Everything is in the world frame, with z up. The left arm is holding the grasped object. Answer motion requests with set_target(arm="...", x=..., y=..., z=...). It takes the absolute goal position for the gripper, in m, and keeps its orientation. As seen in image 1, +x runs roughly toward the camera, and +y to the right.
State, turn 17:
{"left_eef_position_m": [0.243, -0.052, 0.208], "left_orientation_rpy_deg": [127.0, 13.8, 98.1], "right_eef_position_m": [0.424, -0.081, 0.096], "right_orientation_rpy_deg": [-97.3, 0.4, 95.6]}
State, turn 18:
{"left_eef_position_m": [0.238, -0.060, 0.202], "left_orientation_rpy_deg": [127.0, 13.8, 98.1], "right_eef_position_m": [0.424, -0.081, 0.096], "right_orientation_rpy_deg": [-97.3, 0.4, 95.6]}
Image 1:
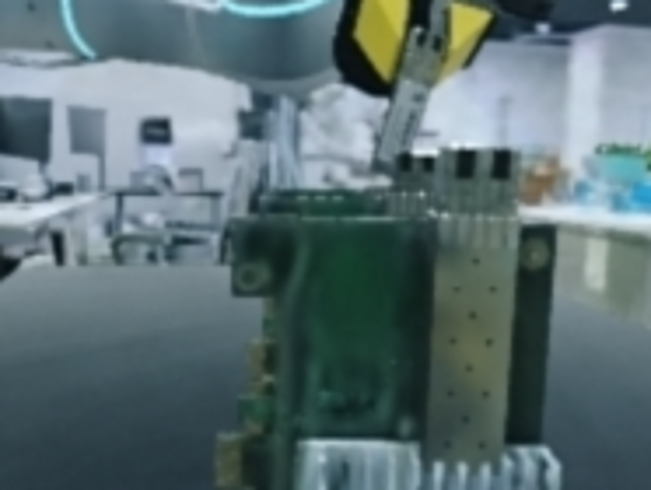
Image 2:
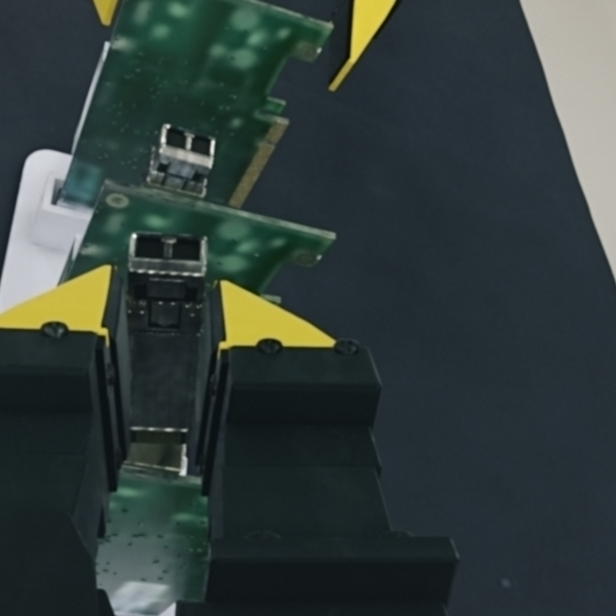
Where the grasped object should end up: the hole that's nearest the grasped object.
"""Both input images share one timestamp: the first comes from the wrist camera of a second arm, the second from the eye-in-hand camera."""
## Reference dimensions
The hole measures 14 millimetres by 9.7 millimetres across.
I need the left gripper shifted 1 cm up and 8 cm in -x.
set_target(arm="left", x=0.158, y=-0.060, z=0.212)
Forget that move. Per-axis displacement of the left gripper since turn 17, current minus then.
[-0.005, -0.008, -0.006]
